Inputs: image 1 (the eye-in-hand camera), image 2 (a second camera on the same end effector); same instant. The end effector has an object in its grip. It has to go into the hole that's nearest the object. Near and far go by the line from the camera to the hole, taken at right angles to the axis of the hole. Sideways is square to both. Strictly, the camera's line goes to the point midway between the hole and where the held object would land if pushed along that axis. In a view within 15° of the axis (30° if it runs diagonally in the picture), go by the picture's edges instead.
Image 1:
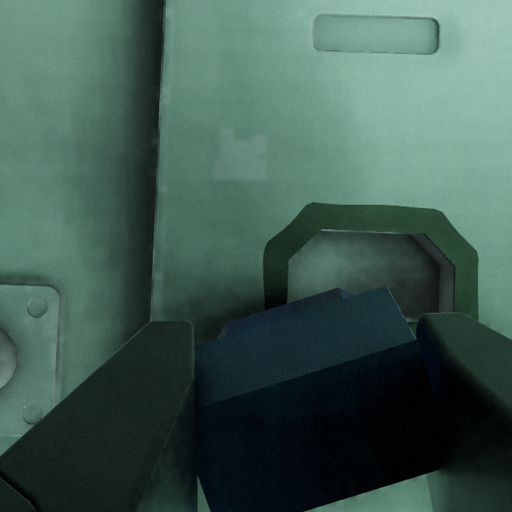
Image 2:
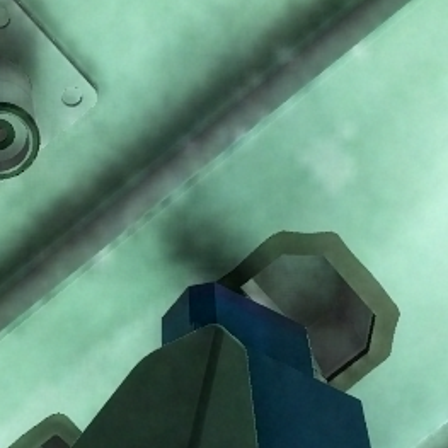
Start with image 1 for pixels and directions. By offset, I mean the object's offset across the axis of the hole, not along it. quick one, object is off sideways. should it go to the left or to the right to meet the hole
to the right

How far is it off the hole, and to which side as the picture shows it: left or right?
9.1 mm to the left

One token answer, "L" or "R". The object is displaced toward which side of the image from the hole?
L

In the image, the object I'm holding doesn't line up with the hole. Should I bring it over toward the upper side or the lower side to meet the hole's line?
upper

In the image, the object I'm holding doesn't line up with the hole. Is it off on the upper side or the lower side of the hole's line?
lower

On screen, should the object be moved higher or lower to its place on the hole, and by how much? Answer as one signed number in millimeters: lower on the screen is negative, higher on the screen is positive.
+6.6 mm

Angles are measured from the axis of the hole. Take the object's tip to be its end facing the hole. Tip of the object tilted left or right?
Left

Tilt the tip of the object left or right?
Right

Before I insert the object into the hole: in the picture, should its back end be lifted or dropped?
Lifted

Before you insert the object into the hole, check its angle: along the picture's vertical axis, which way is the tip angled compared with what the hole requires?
Up

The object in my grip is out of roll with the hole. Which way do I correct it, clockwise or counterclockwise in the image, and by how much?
Clockwise, by 22.0°.

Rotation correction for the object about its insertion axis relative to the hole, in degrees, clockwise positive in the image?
+22.0

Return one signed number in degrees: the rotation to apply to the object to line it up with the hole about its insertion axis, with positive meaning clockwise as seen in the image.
22.0
